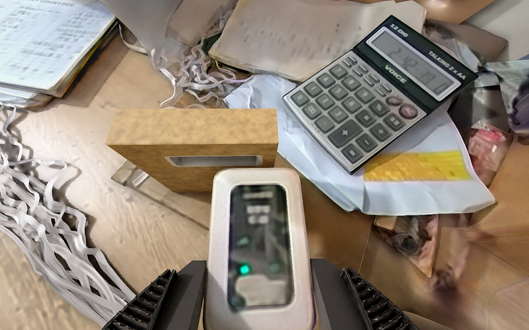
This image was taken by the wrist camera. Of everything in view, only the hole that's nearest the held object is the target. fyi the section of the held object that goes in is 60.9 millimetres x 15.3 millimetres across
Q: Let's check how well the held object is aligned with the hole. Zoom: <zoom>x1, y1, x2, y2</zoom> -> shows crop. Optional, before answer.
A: <zoom>100, 60, 370, 330</zoom>
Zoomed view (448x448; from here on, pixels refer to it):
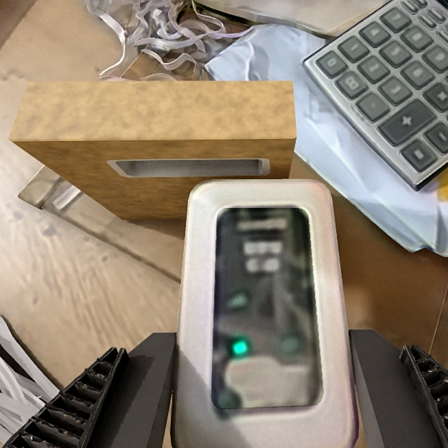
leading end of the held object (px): (260,182)
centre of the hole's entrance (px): (192,168)
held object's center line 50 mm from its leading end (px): (262,302)
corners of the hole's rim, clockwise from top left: (113,160), (263,158), (262,174), (128,176)
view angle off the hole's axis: 65 degrees
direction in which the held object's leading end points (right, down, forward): [-0.03, -0.92, 0.38]
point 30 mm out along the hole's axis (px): (187,235)
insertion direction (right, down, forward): [-0.03, -0.91, 0.41]
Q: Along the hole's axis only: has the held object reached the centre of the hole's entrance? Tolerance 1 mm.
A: no
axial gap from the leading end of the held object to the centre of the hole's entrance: 6 mm
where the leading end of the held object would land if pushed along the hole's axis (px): (260,170)
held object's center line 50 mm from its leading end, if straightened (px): (262,302)
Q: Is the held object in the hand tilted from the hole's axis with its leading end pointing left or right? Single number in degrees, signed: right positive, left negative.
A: 0
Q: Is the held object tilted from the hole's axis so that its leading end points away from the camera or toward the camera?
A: toward
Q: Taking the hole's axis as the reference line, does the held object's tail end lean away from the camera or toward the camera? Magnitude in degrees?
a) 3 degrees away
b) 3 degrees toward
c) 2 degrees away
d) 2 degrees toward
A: c
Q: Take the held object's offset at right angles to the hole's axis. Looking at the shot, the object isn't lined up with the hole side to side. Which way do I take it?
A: Left
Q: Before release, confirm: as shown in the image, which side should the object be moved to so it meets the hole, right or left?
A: Left
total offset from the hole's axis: 30 mm
